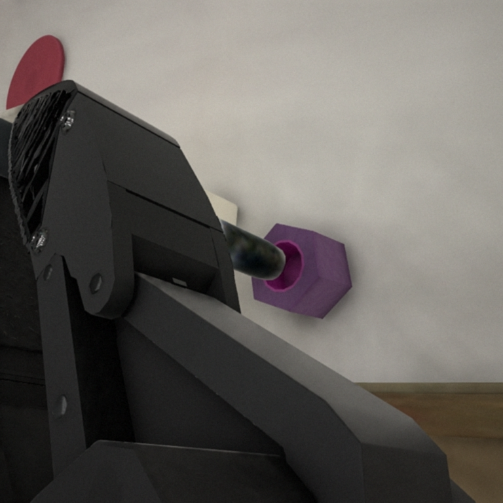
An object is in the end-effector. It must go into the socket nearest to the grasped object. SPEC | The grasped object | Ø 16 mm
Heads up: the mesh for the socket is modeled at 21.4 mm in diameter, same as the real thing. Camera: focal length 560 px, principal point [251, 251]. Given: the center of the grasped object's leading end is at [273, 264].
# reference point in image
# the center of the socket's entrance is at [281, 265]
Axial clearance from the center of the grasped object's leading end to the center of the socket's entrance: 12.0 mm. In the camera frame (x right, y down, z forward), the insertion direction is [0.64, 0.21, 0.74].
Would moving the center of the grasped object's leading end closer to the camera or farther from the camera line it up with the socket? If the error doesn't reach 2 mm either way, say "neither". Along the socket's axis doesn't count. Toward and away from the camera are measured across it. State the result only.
farther
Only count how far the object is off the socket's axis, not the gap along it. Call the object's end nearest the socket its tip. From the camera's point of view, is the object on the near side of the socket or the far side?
The near side.
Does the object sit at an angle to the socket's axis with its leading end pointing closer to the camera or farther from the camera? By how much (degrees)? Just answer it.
5 deg closer
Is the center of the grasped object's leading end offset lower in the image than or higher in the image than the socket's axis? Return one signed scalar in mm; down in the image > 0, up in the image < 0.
0.6
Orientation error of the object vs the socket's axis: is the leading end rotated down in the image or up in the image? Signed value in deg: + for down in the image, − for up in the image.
4
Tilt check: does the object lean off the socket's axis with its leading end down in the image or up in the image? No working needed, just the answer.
down
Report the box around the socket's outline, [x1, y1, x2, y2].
[262, 242, 301, 289]
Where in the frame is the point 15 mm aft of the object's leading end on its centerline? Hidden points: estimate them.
[249, 254]
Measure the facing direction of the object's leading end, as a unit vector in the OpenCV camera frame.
[0.67, 0.30, 0.68]
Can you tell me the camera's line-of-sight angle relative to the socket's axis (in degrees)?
39
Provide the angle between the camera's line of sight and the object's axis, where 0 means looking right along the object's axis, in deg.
45
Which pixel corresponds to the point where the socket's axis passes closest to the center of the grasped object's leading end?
[264, 260]
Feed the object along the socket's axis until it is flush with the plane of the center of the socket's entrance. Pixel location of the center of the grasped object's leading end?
[290, 270]
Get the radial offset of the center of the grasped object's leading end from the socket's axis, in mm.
5.5
